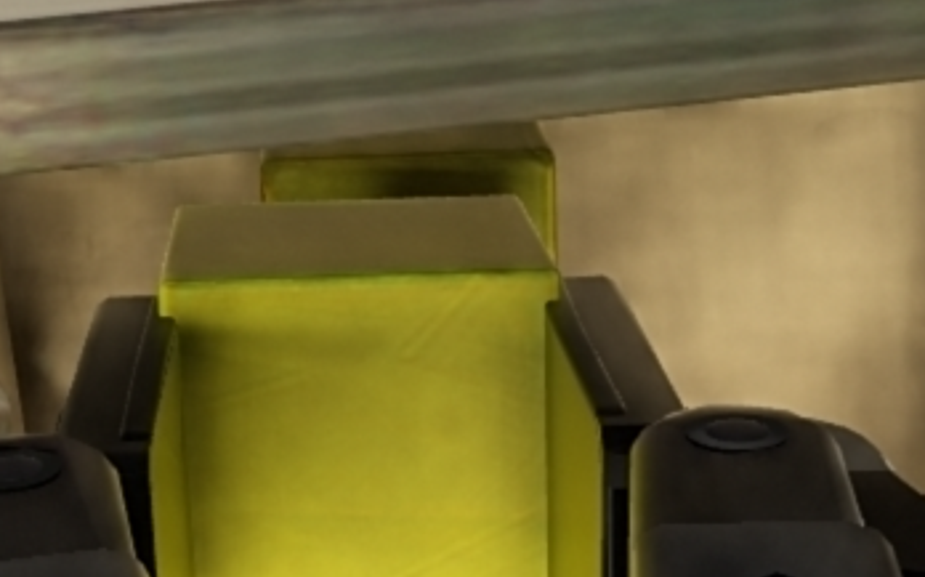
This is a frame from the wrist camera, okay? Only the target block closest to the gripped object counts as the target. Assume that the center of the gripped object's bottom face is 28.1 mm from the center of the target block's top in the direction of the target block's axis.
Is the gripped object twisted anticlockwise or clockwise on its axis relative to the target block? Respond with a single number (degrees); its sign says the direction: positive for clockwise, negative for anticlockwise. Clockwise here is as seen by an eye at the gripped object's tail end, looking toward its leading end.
1
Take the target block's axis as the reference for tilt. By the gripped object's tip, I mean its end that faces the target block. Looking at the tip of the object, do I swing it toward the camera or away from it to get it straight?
Toward
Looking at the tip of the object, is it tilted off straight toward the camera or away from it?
Away
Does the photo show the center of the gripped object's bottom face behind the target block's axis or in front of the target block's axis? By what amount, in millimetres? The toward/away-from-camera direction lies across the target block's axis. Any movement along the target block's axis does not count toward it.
In front, 4 mm
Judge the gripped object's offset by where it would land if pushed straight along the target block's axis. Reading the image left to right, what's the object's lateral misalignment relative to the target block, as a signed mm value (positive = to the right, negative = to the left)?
-6 mm
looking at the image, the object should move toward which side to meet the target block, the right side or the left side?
the right side
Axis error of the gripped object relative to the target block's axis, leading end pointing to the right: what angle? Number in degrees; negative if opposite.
-1
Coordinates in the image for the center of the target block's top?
[412, 297]
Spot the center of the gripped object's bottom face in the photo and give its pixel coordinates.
[351, 362]
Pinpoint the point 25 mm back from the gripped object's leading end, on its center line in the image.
[363, 454]
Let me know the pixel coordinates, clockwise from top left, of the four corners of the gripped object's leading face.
[174, 203], [519, 193], [522, 516], [187, 529]
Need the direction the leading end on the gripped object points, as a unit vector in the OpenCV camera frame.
[-0.07, -0.18, 0.98]
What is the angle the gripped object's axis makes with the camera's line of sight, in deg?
16°
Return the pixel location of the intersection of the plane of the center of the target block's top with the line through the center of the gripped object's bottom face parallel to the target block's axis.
[346, 263]
